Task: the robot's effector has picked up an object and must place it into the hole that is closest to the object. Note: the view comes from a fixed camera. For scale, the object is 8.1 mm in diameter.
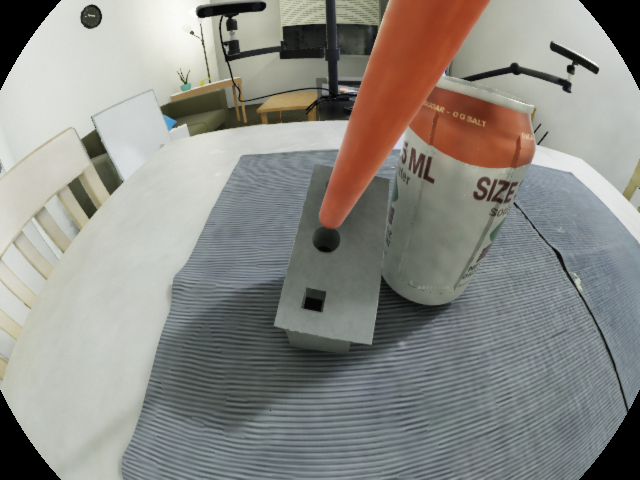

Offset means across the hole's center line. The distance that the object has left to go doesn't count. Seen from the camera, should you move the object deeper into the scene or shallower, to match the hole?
Shallower
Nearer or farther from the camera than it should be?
farther
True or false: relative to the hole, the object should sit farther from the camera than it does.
False
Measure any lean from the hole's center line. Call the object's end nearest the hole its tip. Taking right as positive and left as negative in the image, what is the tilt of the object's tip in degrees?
-5°
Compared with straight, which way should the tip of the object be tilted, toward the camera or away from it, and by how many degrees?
Toward the camera, 10°
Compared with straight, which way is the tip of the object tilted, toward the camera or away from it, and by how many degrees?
Away from the camera, 10°
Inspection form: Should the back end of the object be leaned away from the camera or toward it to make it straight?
The back end should be leaned 10° away from the camera.
